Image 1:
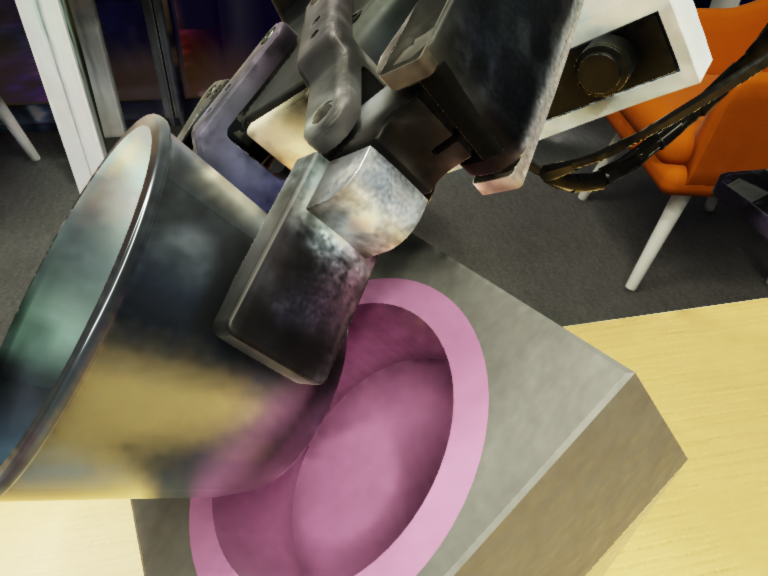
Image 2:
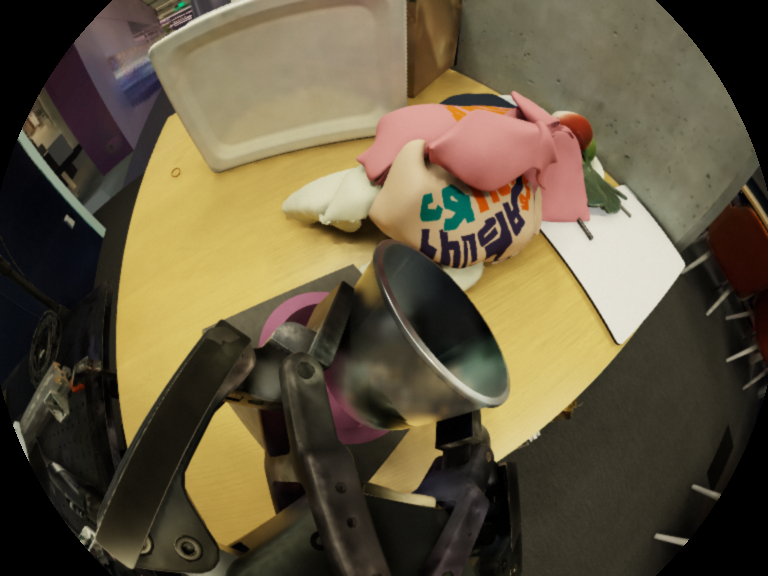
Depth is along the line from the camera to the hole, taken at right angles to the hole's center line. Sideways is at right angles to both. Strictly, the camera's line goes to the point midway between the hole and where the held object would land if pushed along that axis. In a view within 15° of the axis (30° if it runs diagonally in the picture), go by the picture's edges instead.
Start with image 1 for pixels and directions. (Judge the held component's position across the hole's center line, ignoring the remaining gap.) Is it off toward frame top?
Yes
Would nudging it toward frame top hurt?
Yes
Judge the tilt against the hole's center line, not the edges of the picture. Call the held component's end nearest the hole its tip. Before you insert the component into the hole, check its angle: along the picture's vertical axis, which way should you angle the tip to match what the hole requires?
Down
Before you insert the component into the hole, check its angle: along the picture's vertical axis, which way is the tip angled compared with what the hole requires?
Up
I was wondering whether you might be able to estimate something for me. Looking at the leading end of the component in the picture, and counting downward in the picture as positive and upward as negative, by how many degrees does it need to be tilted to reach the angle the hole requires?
+12°
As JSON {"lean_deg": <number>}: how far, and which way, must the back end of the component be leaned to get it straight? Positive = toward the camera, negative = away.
{"lean_deg": 6}
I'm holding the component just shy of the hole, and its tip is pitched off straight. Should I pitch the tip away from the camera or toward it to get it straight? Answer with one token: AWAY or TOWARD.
AWAY
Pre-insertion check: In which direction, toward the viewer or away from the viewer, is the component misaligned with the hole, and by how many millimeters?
Away from the viewer, 14 mm
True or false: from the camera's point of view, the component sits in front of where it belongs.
False
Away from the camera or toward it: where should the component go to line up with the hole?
Toward it
